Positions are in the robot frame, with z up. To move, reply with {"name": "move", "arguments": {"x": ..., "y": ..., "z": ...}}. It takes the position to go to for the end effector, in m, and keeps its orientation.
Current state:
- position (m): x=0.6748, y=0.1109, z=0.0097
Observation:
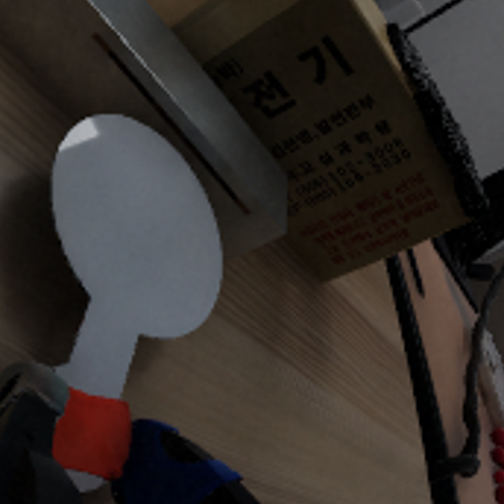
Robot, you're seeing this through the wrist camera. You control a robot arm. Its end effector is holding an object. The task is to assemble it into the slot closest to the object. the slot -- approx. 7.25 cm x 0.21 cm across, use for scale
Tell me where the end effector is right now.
x=0.6748, y=0.1109, z=0.0097
